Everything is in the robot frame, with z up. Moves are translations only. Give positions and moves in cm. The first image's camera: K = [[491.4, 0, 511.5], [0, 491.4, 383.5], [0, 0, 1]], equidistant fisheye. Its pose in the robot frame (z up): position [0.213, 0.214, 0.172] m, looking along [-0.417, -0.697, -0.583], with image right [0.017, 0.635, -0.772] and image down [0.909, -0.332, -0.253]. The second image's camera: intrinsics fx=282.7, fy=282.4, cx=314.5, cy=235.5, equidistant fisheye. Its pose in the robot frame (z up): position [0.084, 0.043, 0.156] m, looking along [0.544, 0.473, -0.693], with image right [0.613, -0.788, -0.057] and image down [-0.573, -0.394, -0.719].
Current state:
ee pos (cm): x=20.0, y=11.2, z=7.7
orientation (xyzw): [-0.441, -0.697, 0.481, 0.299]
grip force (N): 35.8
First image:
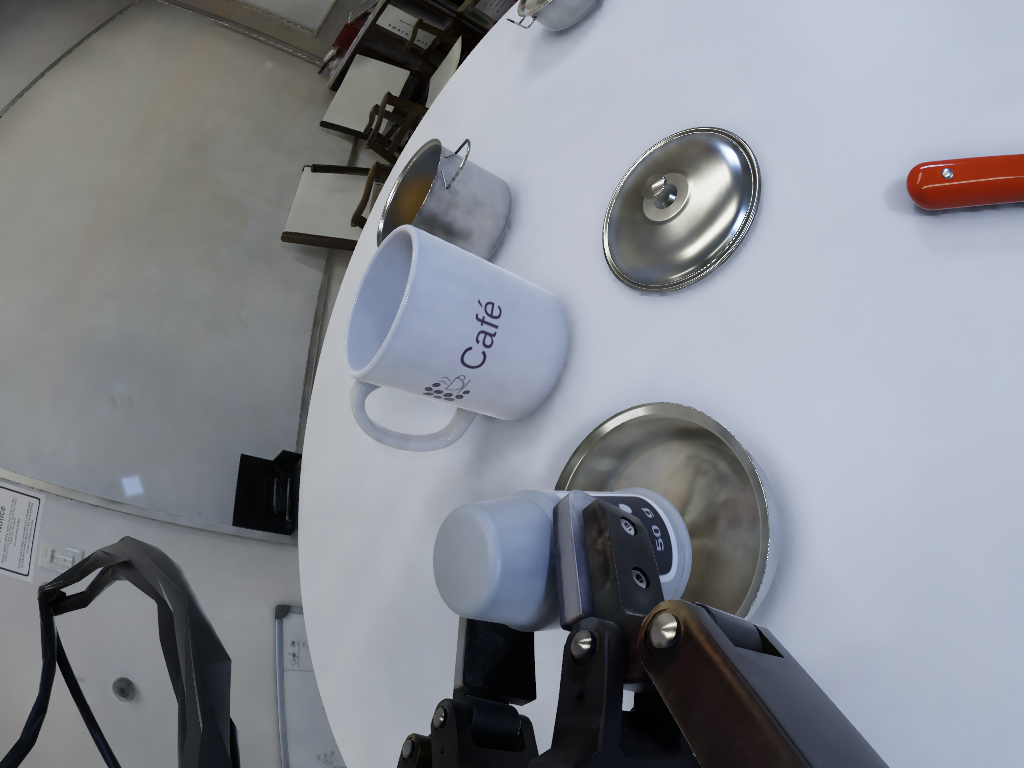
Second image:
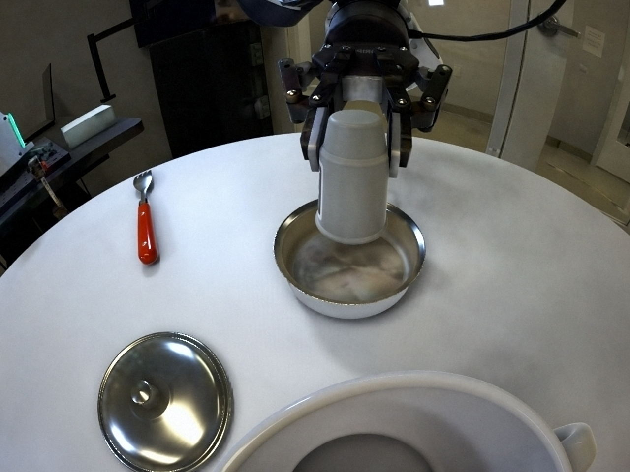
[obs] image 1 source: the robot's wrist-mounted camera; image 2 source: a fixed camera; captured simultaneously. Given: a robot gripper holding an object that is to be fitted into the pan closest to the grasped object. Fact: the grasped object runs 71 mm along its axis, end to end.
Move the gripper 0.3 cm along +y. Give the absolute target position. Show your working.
Now at x=20.0, y=11.2, z=7.7
Move by x=0.0, y=0.3, z=0.0
x: 20.0 + 0.0 = 20.0
y: 11.2 + 0.3 = 11.5
z: 7.7 + 0.0 = 7.7
Answer: x=20.0, y=11.5, z=7.7
